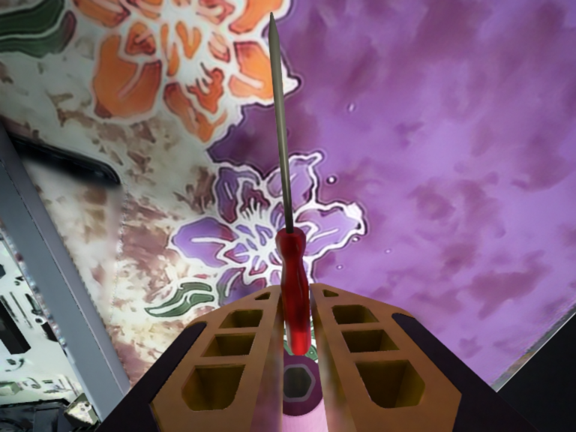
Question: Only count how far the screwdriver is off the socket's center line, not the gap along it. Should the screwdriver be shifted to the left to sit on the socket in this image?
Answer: Yes
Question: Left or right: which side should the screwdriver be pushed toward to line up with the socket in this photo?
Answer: left
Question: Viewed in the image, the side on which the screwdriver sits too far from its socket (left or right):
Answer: Right
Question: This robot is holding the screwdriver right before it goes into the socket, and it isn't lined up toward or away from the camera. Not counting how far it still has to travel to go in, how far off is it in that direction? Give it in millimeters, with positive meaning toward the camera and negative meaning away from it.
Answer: -1.4 mm
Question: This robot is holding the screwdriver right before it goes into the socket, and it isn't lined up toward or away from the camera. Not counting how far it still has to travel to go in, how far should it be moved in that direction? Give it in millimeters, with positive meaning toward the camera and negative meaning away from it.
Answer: +1.4 mm
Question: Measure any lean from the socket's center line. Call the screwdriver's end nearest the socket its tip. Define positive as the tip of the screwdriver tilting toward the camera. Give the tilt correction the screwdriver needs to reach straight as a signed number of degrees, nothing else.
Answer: 3
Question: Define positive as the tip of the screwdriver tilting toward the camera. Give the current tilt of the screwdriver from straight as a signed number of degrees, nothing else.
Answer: -3
